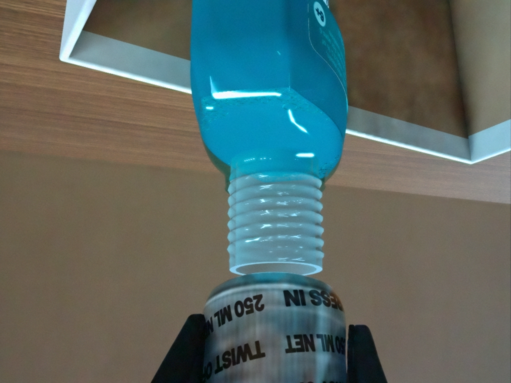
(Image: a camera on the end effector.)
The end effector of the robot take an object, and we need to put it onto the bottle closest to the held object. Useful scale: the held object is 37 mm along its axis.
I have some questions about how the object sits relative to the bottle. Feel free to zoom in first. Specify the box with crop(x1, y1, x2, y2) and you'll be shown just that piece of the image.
crop(160, 163, 380, 383)
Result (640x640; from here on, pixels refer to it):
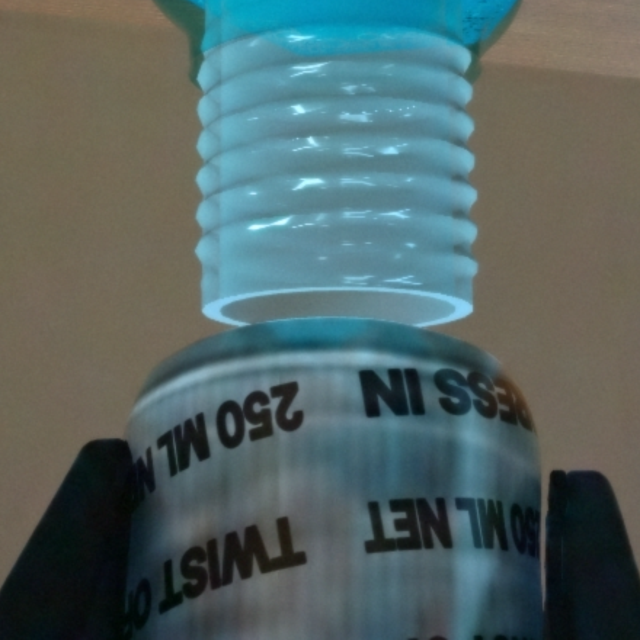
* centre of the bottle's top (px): [337, 311]
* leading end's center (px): [329, 394]
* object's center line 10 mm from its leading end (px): [330, 514]
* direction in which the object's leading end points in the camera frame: [0.01, -0.83, 0.55]
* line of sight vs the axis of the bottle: 80°
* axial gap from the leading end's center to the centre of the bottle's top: 8.0 mm
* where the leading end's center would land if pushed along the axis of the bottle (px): [328, 296]
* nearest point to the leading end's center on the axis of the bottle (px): [338, 404]
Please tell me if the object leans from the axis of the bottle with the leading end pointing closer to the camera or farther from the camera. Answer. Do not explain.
farther
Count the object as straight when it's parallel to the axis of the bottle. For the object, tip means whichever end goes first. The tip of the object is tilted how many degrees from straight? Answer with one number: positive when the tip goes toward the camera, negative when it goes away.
-16°
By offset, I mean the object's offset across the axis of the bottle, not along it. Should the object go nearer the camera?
No
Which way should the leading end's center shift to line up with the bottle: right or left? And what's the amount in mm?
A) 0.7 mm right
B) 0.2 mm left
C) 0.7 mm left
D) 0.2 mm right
A
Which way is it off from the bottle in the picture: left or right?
Left
